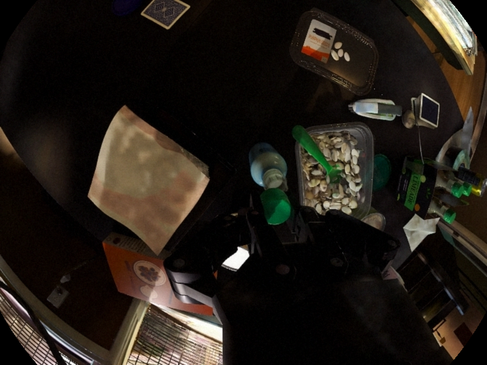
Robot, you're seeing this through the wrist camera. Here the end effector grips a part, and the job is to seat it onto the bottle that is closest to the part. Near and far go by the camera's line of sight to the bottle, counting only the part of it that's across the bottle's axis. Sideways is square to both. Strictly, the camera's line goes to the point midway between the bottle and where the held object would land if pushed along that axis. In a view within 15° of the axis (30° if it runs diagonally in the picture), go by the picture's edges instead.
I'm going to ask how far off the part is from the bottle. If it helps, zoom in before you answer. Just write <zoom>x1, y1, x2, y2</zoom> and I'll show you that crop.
<zoom>230, 150, 330, 250</zoom>
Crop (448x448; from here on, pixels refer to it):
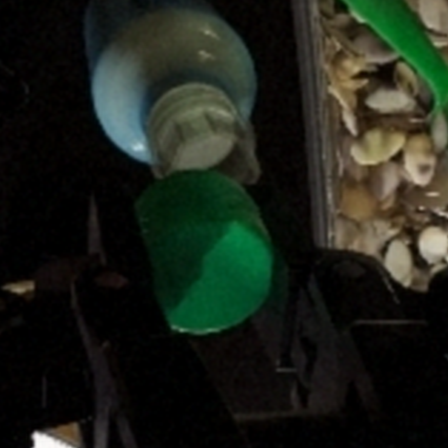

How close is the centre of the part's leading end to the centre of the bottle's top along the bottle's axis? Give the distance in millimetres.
21 mm

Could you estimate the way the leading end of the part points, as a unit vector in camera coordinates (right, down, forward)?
[-0.04, -0.41, 0.91]

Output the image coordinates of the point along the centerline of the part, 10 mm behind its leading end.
(200, 253)

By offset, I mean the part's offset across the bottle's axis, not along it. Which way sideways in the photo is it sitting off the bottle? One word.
left

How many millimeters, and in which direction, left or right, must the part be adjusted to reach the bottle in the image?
8 mm, right

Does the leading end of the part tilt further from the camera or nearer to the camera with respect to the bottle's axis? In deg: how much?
nearer, 5 degrees

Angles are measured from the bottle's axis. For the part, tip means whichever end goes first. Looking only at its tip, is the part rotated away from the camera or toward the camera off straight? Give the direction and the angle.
Toward the camera, 5°

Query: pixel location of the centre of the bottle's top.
(214, 174)

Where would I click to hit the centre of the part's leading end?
(190, 226)

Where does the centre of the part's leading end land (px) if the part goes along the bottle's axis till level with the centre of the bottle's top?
(177, 184)

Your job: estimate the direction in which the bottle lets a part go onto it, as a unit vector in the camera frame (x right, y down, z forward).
[0.00, -0.34, 0.94]
